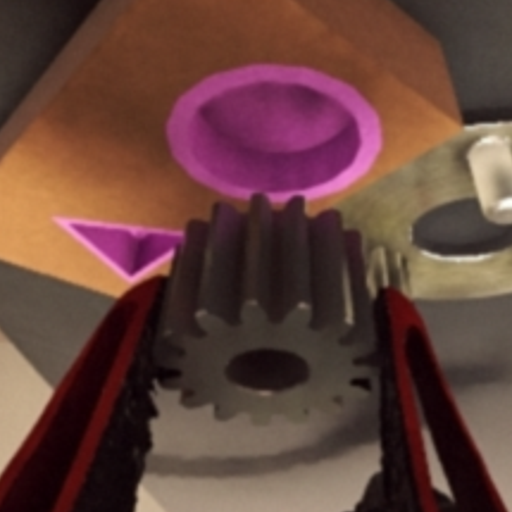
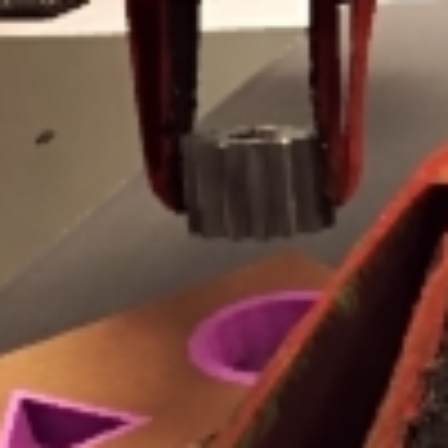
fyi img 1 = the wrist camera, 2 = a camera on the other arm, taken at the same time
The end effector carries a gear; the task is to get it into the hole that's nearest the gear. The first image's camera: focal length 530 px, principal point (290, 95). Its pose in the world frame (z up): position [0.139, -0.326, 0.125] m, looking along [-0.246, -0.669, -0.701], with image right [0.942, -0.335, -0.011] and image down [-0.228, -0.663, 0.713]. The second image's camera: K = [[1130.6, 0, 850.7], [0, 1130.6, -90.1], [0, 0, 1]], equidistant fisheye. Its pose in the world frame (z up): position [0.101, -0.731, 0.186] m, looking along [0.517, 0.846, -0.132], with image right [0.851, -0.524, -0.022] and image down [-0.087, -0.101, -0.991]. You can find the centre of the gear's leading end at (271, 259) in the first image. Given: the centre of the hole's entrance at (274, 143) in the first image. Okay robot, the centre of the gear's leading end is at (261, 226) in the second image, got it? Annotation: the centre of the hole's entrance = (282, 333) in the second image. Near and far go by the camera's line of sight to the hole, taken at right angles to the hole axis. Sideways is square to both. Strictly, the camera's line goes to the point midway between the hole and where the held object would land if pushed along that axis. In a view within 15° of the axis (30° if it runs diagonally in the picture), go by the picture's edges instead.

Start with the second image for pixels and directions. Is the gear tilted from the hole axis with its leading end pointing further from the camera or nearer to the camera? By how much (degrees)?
10° nearer

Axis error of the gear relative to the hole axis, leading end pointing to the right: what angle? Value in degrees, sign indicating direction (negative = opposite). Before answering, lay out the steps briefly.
Leading end at (261, 226)
20 mm back along its center line: (255, 154)
If it were straight, that would be at (249, 157)
The difference has a component of 5.9 px to the right
At about 3.54 px/mm, that's 5.9 / 3.54 = 1.7 mm
Its tail end leans asin(1.7 / 20) = 5° that way, so its leading end points to the left
Final answer: -5
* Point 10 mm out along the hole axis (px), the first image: (273, 174)
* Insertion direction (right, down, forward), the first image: [0.01, -0.71, 0.70]
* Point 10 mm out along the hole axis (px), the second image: (275, 302)
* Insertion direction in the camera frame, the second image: [0.02, 0.99, 0.13]
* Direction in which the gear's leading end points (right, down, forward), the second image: [0.04, 1.00, -0.06]
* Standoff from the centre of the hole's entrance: 33.3 mm
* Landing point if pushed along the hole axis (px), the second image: (283, 333)
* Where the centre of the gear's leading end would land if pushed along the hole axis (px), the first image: (275, 143)

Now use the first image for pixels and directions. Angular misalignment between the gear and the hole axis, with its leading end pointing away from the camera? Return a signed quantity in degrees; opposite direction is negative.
11

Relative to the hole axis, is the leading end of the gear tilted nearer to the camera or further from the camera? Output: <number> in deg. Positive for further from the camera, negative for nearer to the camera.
11
